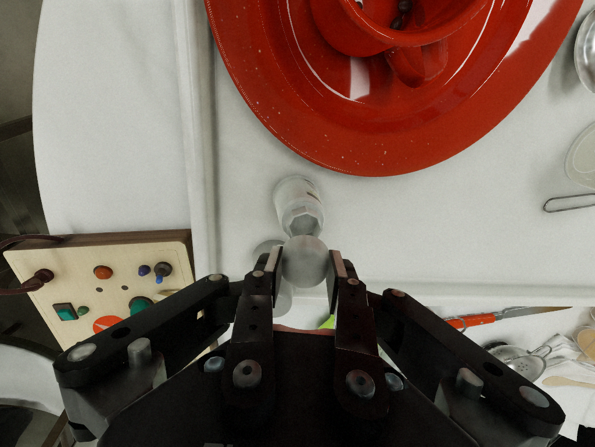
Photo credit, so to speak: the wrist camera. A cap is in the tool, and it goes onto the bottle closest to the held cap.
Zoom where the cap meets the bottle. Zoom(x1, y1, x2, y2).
zoom(240, 160, 360, 280)
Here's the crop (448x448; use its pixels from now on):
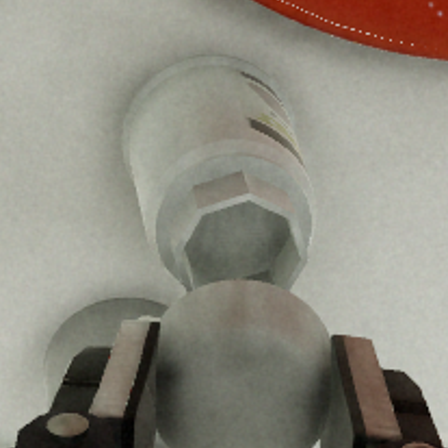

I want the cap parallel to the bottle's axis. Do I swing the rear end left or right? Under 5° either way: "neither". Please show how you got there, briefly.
Leading end at (240, 362)
10 mm back along its center line: (239, 395)
If it were straight, that would be at (248, 397)
The difference has a component of 8.4 px left
At about 6.12 px/mm, that's 8.4 / 6.12 = 1.4 mm
Its rear end leans asin(1.4 / 10) = 8° that way, so its leading end points right
So: right

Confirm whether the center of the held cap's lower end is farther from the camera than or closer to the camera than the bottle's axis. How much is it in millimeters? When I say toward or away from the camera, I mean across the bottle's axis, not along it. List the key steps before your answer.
Leading end at (240, 362), bottle at (241, 256)
Gap along the axis ≈ 23.3 mm
Pushed straight on, it lands at (226, 296)
Its miss has a component of 35.0 px farther from the camera
Scale that way ≈ 4.52 px/mm
Offset = 35.0 / 4.52 = 7.7 mm
So: farther, 7.7 mm
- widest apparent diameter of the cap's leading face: 186 px
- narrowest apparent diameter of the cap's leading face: 159 px
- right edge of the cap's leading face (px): (333, 347)
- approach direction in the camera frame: [-0.10, -0.43, 0.90]
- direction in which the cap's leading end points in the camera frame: [0.05, -0.41, 0.91]
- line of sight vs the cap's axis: 32°
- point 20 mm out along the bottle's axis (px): (255, 309)
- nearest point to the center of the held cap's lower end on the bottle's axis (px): (258, 319)
